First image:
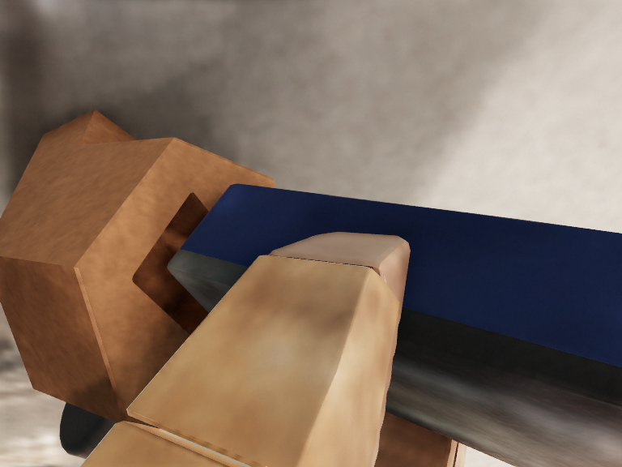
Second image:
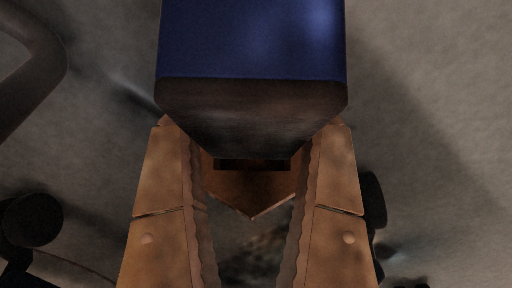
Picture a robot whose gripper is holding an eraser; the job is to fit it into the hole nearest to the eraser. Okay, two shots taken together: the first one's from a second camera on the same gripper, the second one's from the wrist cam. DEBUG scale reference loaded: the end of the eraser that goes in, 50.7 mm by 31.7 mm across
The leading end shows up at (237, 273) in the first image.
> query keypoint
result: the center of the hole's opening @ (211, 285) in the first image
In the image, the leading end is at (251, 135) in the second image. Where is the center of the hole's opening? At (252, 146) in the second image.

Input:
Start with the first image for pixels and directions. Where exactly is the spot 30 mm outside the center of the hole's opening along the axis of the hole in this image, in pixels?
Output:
(286, 295)
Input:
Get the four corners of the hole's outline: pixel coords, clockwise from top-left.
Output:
(192, 190), (271, 289), (228, 370), (129, 279)
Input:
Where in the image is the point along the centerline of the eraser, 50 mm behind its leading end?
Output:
(371, 311)
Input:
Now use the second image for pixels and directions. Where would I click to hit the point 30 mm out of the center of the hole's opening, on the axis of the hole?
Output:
(252, 132)
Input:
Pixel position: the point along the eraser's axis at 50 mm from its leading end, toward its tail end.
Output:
(251, 115)
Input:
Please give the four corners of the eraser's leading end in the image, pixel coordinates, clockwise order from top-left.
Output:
(216, 111), (287, 113), (287, 160), (214, 158)
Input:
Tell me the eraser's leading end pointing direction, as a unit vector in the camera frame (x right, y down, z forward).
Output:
[-0.02, 0.17, 0.99]
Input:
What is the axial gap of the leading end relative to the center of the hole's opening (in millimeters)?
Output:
8.2 mm
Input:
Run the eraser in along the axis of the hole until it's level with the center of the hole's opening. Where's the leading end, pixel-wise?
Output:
(251, 139)
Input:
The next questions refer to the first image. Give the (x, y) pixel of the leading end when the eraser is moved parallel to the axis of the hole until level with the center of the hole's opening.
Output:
(218, 270)
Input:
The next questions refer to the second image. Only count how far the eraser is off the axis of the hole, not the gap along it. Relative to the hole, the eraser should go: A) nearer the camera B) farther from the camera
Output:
A
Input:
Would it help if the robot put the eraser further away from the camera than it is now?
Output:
No
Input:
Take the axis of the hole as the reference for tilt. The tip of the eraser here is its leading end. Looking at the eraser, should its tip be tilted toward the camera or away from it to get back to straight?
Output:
toward
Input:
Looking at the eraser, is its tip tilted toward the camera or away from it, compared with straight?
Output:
away
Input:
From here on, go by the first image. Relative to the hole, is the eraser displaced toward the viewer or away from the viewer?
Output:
Away from the viewer
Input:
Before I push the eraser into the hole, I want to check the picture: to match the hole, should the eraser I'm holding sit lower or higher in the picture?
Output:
lower
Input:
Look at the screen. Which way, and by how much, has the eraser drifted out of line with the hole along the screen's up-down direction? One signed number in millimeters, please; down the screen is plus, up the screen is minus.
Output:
-4.8 mm
